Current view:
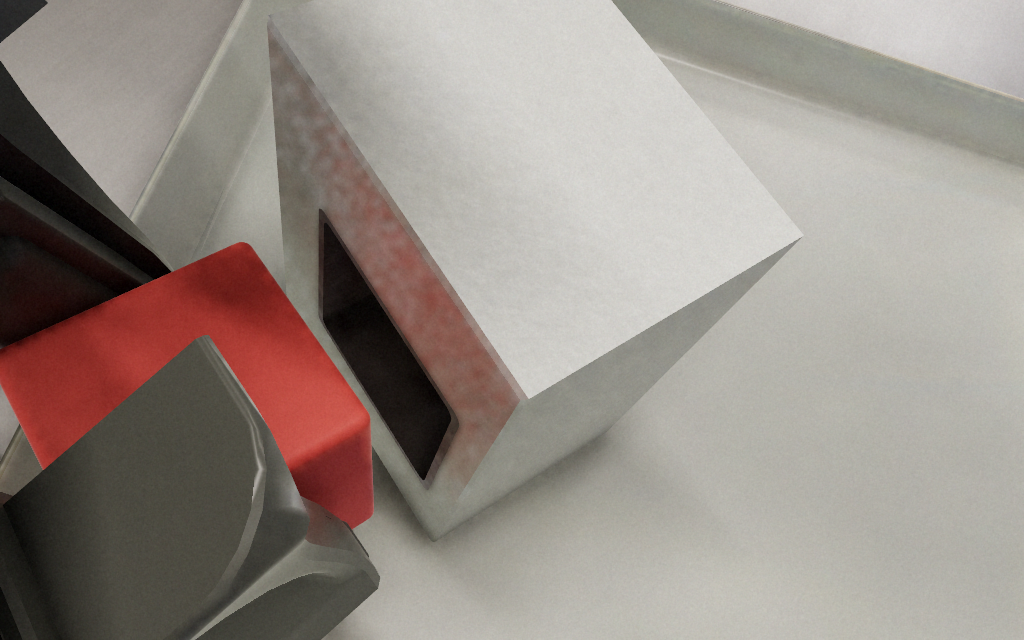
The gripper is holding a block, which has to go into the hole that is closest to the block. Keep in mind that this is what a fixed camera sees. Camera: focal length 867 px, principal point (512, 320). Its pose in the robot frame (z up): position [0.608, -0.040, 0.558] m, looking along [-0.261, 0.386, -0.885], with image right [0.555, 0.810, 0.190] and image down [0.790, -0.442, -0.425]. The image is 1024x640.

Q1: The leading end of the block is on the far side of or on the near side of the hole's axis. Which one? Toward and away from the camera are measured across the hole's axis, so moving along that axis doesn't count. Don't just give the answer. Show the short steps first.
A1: Leading end at (316, 384), hole at (378, 362)
Gap along the axis ≈ 11.3 mm
Pushed straight in, it lands at (378, 351)
Its miss has a component of 5.4 px to the near side
Scale that way ≈ 1.47 px/mm
Offset = 5.4 / 1.47 = 3.7 mm
Answer: near side

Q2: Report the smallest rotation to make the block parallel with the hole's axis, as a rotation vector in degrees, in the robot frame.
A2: [1, 0, -1]

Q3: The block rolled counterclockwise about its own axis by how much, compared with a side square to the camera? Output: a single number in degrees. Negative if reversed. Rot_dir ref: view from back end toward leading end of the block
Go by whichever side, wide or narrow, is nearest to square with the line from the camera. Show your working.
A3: Across its leading end, its midline runs from (261, 303) to (376, 472)
Square to the camera, that would run from (261, 284) to (371, 482)
So it's rolled about 27° counterclockwise
Answer: +27

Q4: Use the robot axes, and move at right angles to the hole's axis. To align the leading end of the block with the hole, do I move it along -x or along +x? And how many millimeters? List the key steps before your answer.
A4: Move toward the bottom of the picture ≈ 1.5 mm, along [0.95, 0.00, -0.32]
Move to the far side ≈ 3.7 mm, along [-0.32, 0.00, -0.95]
x: 1.5 × 0.95 + 3.7 × -0.32 = 0.2 mm
Answer: +x, 0.2 mm

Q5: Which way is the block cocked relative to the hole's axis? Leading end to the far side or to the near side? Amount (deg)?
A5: far side, 1°

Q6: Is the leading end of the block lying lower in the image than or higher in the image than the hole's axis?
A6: higher

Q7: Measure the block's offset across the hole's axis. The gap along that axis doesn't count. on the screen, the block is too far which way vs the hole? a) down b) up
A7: b

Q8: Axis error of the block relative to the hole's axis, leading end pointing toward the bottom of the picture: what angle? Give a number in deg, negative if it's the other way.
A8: -1

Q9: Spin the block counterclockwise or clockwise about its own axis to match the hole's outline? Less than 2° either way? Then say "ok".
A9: clockwise
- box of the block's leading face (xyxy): [245, 233, 378, 515]
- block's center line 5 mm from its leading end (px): (287, 399)
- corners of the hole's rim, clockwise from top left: (324, 218), (452, 416), (423, 482), (322, 321)
